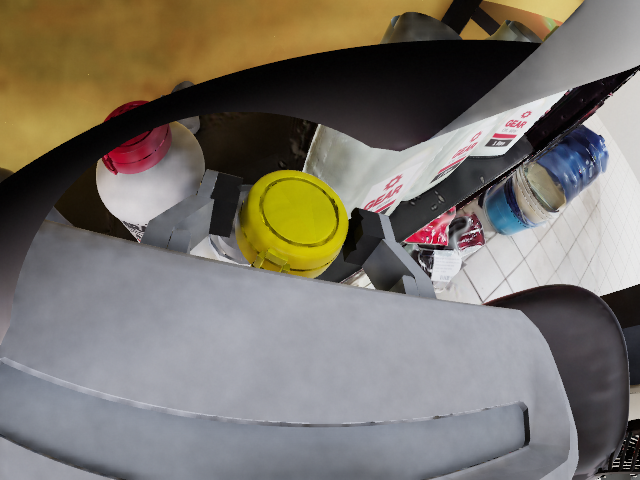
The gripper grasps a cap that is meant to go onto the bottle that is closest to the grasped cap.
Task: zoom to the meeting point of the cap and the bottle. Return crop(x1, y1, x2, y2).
crop(190, 130, 440, 380)
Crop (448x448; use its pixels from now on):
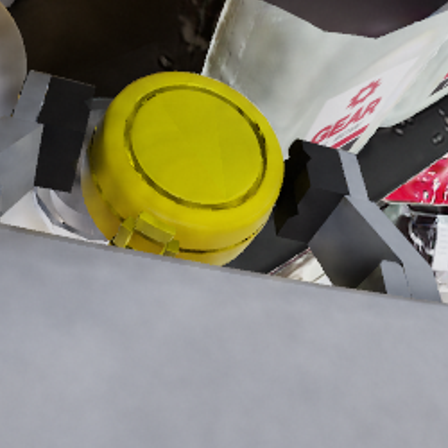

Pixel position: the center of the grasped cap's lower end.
x=172, y=189

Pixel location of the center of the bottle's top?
x=104, y=161

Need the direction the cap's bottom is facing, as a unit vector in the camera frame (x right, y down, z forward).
[-0.36, 0.48, 0.80]

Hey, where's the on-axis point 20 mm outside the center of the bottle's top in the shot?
x=105, y=126

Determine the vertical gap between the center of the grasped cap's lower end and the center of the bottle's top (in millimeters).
14.3

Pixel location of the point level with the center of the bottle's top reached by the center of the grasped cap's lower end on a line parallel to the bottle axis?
x=165, y=208

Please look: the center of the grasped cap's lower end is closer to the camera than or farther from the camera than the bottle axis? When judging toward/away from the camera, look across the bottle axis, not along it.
Closer

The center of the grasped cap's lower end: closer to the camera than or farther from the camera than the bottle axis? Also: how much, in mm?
10.4 mm closer

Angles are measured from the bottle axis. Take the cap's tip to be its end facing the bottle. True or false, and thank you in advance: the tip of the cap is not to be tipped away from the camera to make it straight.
False

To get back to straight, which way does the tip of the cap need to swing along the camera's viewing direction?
Away from the camera

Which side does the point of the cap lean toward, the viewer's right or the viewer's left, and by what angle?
The viewer's left, 8°

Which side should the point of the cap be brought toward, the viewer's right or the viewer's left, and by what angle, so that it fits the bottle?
The viewer's right, 8°
